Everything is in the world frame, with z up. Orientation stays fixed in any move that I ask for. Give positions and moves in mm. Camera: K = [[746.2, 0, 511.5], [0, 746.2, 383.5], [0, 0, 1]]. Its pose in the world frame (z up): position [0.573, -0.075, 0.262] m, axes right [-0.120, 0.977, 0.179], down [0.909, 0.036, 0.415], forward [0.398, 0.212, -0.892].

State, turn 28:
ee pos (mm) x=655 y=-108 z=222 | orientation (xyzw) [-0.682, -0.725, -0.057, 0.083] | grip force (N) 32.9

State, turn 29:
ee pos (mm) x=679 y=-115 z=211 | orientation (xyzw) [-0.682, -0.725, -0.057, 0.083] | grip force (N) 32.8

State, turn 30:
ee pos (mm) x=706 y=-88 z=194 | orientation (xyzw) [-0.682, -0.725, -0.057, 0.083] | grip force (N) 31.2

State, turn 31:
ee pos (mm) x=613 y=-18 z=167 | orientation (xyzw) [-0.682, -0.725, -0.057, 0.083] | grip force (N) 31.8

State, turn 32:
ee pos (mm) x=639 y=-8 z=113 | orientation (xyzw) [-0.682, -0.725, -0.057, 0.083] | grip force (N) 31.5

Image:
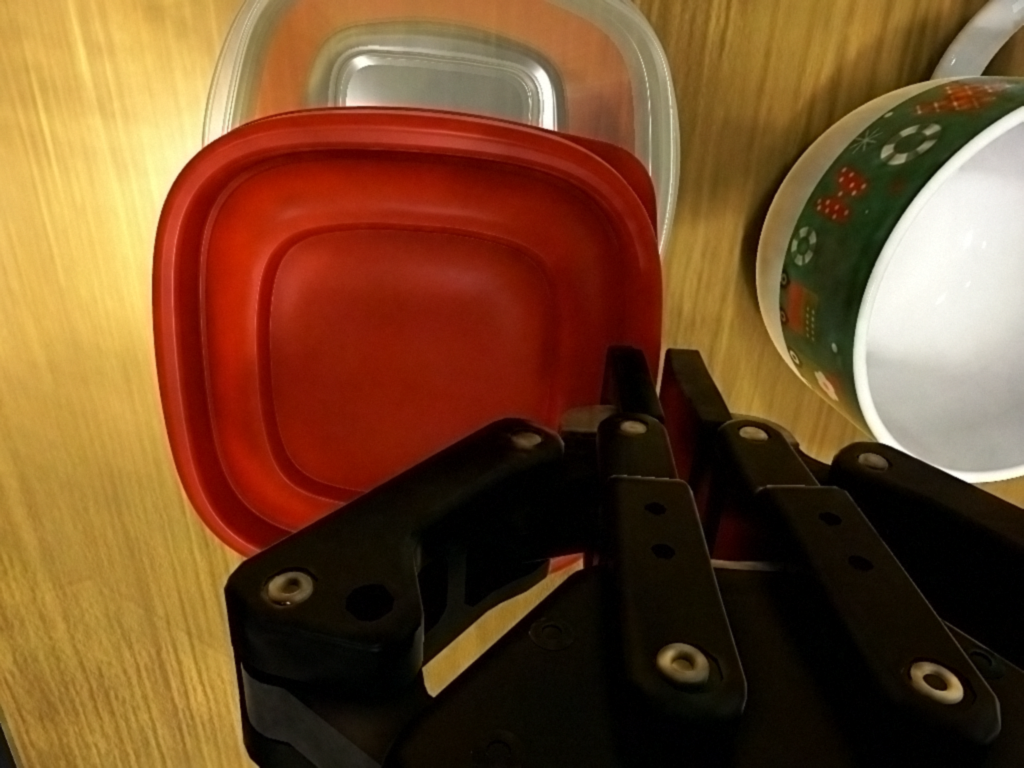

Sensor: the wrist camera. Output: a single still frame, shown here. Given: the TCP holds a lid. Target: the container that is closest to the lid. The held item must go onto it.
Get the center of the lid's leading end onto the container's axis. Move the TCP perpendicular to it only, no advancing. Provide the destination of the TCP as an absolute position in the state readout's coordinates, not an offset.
x=608 y=0 z=113
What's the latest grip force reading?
31.5 N
